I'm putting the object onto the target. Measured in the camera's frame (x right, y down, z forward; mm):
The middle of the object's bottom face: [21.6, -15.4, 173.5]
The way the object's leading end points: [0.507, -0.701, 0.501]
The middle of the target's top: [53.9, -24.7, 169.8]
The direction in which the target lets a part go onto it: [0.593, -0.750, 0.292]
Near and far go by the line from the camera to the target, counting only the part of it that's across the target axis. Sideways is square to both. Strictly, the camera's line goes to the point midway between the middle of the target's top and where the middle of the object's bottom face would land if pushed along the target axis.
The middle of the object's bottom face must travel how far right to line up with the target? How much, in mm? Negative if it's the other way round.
+20.7
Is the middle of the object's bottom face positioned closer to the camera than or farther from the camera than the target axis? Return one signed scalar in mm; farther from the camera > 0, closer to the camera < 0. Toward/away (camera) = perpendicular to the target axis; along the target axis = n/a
+9.2
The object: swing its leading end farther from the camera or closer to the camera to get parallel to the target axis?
Closer
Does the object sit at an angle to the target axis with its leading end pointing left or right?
Left
